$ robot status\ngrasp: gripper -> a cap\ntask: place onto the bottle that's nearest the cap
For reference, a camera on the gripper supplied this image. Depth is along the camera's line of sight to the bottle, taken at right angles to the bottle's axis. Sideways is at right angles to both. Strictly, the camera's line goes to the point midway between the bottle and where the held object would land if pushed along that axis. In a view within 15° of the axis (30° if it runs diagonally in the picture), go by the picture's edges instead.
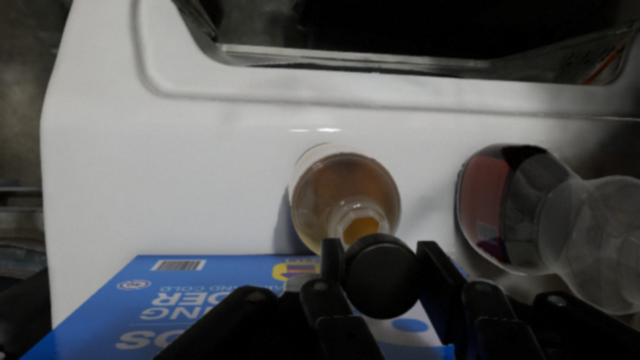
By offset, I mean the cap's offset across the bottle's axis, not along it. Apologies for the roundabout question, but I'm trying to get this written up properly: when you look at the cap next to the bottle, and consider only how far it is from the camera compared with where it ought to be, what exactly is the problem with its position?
It's too far from the camera
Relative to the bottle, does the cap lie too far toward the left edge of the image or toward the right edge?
It lies too far toward the left edge.
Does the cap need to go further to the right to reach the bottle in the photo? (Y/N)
Y
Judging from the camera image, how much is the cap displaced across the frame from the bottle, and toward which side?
2.1 mm toward the left
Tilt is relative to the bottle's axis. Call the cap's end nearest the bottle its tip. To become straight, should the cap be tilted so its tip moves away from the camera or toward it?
It should be tilted so its tip moves toward the camera.
